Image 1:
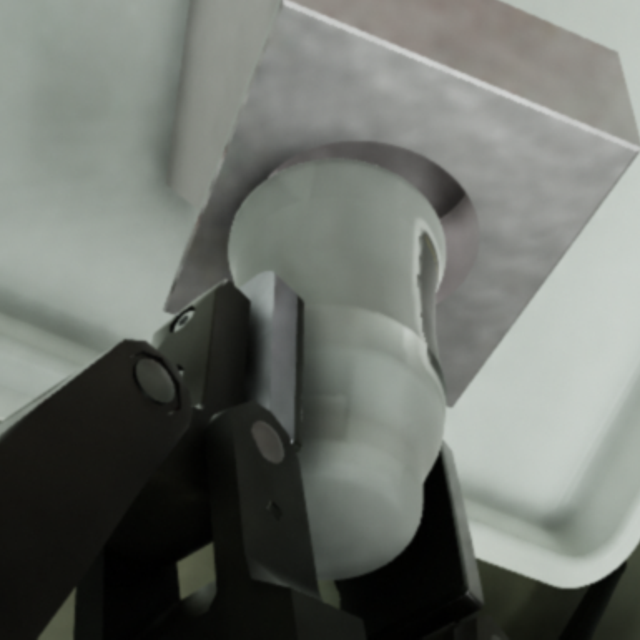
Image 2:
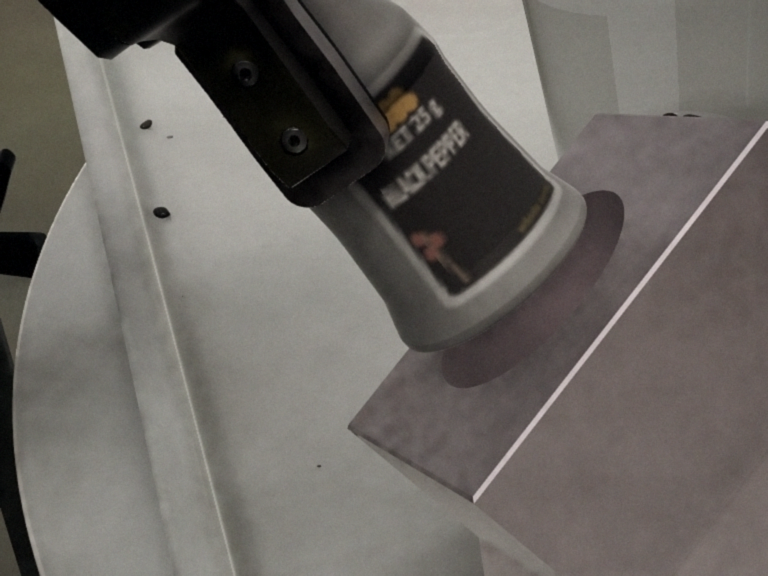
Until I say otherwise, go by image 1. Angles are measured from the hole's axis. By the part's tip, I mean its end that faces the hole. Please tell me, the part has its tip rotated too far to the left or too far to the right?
Too far to the left.
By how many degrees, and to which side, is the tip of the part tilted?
4° to the left
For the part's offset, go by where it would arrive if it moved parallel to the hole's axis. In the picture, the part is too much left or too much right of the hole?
Too much left
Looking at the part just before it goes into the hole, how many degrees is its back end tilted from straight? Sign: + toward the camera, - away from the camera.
+6°
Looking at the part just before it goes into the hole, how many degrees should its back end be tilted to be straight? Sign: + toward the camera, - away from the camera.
-6°
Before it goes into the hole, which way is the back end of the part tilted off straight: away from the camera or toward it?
The back end is tilted 6° toward the camera.
